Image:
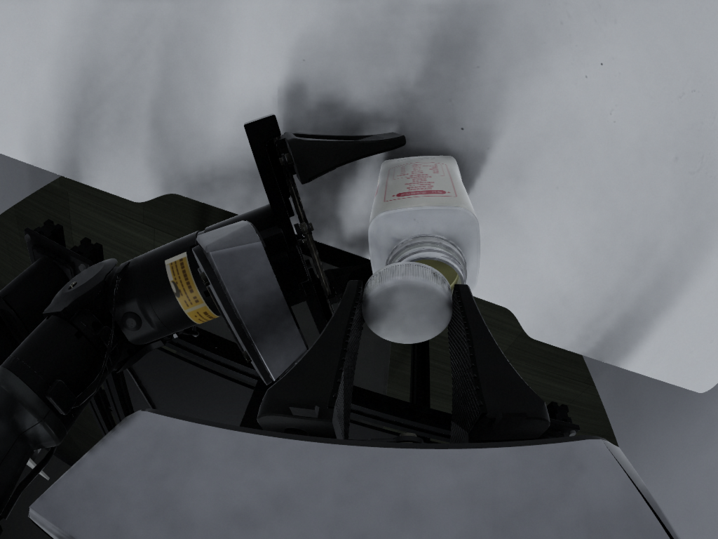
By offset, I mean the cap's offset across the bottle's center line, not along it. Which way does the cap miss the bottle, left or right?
left
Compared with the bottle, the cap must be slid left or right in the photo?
Right
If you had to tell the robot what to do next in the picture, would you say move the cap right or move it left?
I'd say move it right.
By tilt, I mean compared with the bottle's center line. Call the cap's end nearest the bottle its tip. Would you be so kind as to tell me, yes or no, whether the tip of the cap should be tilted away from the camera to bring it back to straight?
Yes
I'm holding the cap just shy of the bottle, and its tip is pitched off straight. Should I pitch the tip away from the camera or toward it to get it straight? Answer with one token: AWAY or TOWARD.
AWAY
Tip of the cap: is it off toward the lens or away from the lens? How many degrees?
Toward the lens, 3°
